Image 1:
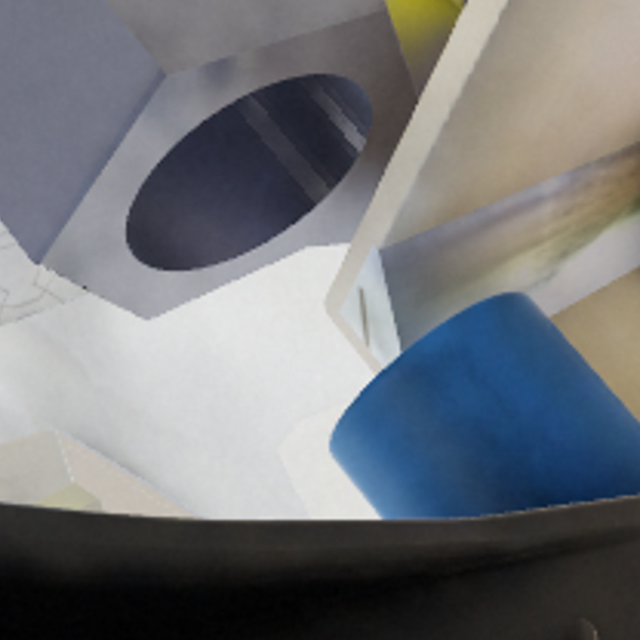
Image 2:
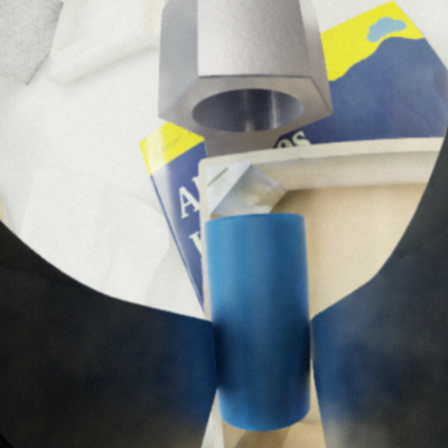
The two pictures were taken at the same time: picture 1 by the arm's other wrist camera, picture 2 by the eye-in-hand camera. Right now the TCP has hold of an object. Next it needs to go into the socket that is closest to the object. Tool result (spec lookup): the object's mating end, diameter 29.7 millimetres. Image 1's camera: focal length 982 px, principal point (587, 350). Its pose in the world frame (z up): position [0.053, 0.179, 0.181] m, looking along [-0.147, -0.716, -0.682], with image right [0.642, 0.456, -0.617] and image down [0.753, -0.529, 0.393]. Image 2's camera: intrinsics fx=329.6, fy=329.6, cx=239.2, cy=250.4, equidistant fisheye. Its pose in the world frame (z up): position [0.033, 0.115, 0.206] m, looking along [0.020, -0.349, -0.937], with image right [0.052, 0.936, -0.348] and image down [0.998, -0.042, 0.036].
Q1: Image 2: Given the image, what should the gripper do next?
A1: Move the object 1.9 mm toward the viewer. Then slide it straight in.
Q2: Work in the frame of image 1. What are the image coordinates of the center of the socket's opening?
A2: (257, 178)
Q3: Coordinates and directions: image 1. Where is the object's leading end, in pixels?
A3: (428, 370)
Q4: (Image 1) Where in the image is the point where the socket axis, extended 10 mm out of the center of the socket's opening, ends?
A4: (306, 238)
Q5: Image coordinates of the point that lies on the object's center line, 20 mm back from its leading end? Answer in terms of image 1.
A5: (537, 501)
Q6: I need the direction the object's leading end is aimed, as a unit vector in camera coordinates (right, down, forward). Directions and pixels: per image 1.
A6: [-0.65, -0.75, 0.16]
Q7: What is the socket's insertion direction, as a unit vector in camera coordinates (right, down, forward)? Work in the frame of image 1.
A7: [-0.64, -0.75, 0.15]
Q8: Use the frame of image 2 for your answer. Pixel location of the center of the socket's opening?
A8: (247, 113)
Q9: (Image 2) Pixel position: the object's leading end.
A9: (254, 218)
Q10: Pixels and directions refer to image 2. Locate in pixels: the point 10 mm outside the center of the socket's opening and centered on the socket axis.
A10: (249, 144)
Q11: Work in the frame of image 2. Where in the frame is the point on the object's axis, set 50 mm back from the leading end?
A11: (263, 381)
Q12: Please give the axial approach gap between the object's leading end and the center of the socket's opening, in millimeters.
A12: 31.7 mm
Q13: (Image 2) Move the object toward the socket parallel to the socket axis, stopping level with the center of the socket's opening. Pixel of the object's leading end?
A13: (248, 115)
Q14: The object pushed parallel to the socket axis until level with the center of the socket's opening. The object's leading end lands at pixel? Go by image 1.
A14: (269, 176)
